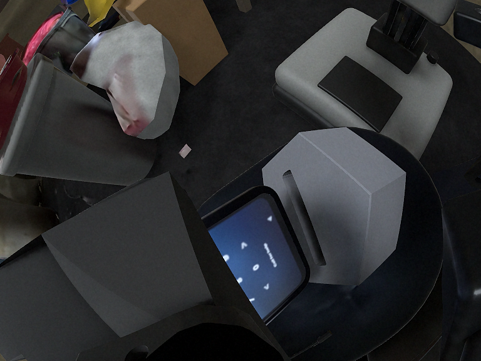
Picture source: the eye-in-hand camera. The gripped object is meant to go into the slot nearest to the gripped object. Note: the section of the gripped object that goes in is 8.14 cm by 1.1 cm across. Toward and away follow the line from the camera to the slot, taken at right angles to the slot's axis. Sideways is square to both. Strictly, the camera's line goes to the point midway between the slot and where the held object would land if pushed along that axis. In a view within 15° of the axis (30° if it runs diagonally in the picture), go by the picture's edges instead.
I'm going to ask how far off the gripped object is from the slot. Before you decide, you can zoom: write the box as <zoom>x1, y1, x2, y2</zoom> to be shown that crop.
<zoom>180, 120, 390, 330</zoom>
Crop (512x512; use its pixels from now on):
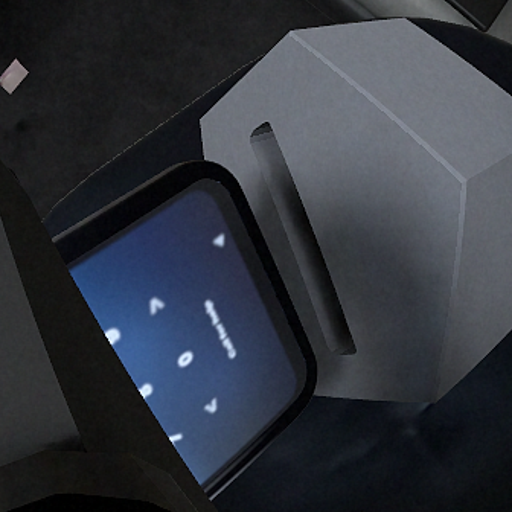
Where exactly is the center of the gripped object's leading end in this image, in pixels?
x=272, y=275
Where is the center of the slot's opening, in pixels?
x=302, y=241
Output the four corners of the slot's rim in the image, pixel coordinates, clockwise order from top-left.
x=247, y=135, x=267, y=119, x=358, y=354, x=330, y=355
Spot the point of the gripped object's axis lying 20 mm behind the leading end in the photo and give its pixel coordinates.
x=222, y=319
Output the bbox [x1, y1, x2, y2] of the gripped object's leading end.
[211, 166, 323, 367]
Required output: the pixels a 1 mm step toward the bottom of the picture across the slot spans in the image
2.9
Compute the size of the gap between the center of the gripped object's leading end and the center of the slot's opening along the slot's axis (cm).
2.98
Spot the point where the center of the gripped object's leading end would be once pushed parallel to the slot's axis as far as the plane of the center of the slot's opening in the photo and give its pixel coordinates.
x=346, y=240
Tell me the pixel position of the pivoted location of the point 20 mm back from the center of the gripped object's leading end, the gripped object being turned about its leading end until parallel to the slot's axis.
x=211, y=302
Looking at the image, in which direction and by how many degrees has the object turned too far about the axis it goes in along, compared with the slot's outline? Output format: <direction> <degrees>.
clockwise 15
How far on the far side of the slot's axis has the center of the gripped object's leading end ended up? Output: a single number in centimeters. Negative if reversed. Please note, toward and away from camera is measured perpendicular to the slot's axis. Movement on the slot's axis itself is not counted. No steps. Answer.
-2.07
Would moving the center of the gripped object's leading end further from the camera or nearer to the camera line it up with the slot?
further
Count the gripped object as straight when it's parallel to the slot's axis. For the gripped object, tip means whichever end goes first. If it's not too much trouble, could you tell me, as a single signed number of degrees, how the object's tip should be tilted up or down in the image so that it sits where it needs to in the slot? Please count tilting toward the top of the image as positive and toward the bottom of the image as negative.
-15°
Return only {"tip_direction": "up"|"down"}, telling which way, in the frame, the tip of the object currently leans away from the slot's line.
{"tip_direction": "up"}
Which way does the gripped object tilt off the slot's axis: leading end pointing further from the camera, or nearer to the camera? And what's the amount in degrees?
2 degrees further
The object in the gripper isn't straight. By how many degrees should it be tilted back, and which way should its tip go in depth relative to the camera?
2°, tip toward the camera
